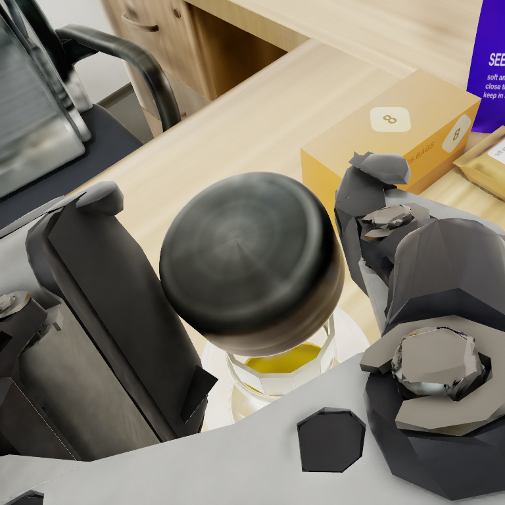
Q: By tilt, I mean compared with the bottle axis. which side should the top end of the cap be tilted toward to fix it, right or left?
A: right
